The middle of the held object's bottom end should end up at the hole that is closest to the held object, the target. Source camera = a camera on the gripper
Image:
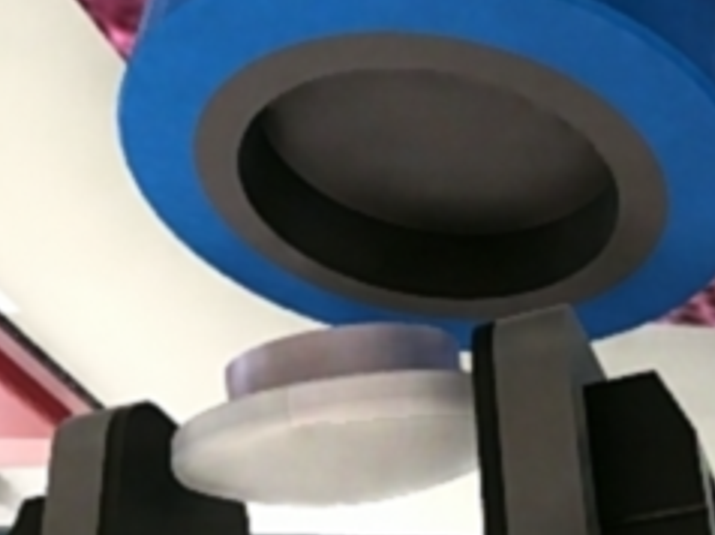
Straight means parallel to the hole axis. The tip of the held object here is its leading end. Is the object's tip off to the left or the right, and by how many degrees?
The left, 18.5°
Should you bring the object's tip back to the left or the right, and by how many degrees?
The right, 18.5°
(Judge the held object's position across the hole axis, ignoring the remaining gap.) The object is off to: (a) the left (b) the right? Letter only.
a
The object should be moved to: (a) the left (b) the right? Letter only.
b
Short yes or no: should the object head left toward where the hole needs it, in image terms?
No
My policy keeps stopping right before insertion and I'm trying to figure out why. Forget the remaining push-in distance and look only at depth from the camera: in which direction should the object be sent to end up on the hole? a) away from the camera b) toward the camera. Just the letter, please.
b
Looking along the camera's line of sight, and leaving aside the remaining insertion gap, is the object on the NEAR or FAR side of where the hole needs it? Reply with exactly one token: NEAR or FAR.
FAR
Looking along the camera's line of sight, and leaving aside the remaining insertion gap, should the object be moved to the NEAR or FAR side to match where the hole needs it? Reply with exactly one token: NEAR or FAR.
NEAR
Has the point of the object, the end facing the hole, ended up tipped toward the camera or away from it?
Toward the camera
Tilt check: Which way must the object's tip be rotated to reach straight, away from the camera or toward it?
The tip must be rotated 11.0° away from the camera.
